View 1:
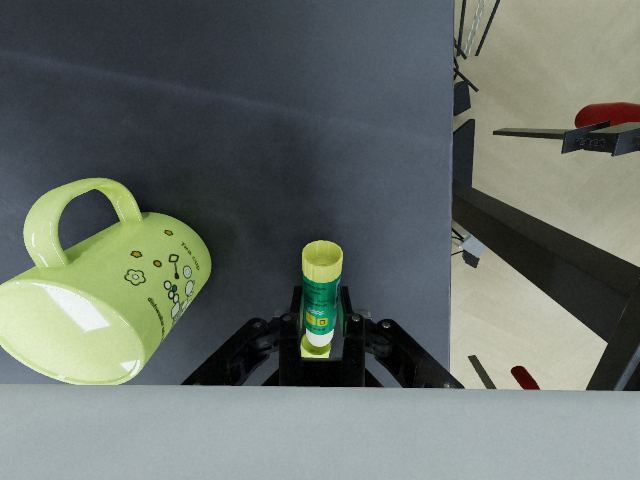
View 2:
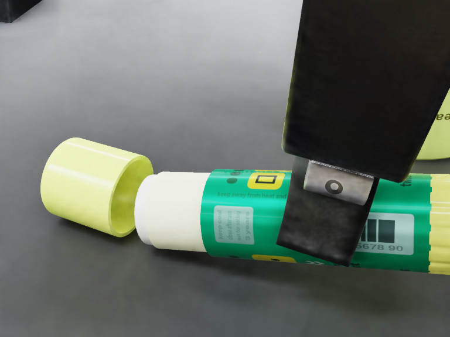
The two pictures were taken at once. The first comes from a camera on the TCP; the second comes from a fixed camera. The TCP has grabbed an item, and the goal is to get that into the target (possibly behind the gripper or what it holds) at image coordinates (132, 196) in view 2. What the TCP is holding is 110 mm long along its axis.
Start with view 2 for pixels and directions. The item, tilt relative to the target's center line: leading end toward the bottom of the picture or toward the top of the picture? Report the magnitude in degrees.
down, 13 degrees
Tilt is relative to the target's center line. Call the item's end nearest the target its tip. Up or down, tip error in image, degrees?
Down 13°
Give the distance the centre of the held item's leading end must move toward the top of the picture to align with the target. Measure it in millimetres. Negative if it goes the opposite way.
2.5
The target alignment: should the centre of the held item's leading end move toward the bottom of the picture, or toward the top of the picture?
up
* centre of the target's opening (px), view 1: x=316, y=342
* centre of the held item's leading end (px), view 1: x=319, y=335
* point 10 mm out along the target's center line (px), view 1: x=317, y=335
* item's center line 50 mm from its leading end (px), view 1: x=320, y=304
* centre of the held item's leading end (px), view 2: x=150, y=209
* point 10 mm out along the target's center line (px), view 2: x=156, y=204
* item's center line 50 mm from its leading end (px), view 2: x=288, y=216
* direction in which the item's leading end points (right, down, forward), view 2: [-0.94, -0.02, 0.33]
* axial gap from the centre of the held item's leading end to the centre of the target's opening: 8.5 mm
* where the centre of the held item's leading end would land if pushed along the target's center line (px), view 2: x=129, y=202
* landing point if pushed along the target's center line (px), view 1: x=318, y=341
